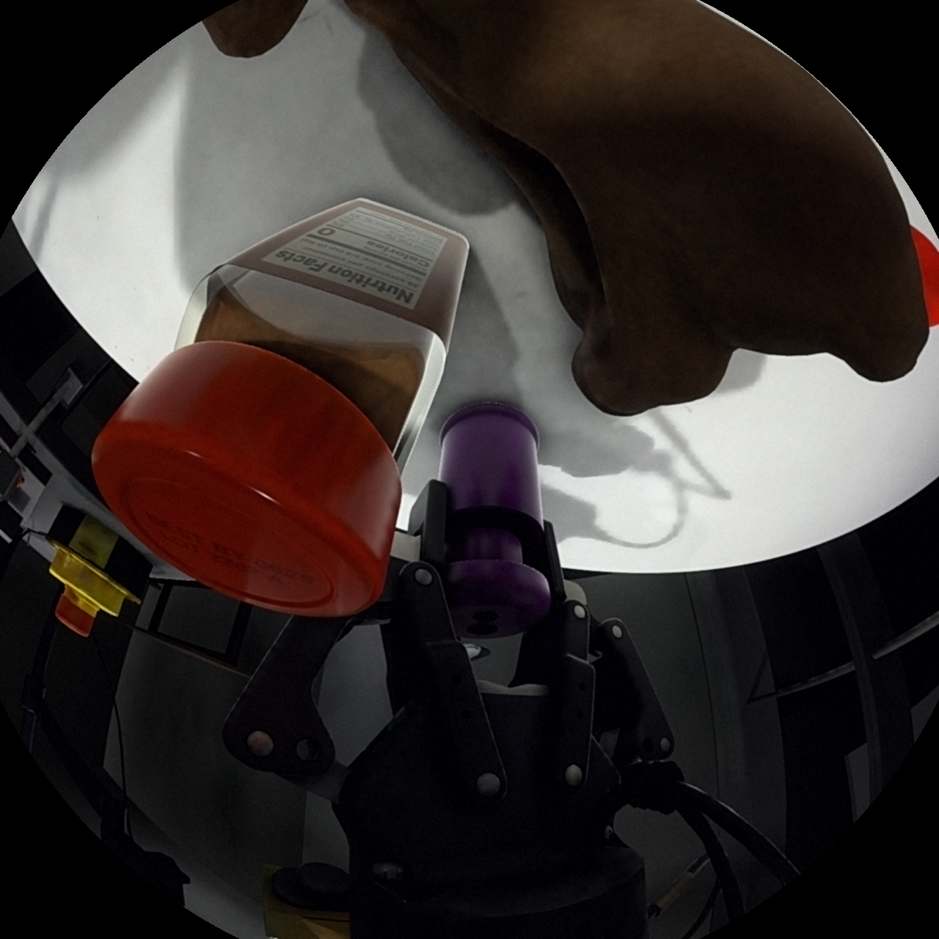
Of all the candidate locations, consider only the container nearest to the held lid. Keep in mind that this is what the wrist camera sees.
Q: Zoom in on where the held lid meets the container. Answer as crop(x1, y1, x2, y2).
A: crop(350, 440, 580, 670)
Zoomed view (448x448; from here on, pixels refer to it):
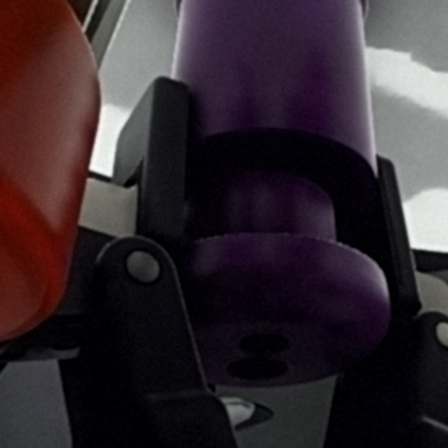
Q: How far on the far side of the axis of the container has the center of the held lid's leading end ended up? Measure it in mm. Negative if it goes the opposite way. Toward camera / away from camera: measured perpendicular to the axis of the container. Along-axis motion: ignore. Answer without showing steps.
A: 2.3
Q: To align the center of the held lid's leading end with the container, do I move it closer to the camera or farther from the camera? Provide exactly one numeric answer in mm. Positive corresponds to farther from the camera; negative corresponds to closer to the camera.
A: -2.3
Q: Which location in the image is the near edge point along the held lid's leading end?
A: [259, 170]
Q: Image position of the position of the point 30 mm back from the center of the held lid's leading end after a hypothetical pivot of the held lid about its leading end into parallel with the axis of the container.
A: [253, 361]
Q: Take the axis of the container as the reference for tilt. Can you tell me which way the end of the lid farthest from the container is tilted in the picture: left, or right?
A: Right
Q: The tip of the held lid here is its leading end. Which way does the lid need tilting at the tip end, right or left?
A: Right
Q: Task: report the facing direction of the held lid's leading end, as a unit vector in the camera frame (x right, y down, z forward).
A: [0.01, -0.71, 0.70]
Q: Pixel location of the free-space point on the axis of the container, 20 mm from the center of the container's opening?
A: [265, 286]
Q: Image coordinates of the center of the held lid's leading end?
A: [258, 213]
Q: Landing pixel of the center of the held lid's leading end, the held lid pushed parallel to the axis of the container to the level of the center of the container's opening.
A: [259, 197]
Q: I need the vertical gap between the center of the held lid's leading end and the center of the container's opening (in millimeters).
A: 3.7 mm
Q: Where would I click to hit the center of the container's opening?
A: [267, 191]
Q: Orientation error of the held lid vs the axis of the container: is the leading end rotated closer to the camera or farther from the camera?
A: farther
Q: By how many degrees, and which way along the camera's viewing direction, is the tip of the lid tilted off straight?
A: 3° away from the camera
